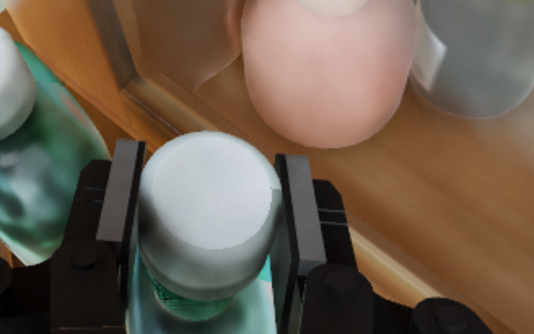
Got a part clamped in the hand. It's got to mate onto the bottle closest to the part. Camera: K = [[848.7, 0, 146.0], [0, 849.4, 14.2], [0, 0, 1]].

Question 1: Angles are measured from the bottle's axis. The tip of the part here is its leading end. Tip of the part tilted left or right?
Left
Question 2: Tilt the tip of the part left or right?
Right
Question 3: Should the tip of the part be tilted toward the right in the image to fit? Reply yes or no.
yes
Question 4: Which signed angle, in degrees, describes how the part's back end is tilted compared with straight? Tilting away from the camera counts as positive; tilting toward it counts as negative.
+2°
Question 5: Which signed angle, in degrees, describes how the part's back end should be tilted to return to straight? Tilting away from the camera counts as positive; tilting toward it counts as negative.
-2°
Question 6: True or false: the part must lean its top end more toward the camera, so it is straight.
True
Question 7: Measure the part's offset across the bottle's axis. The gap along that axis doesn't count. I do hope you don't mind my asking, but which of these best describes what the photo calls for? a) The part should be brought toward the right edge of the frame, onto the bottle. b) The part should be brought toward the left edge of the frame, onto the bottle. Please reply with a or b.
b
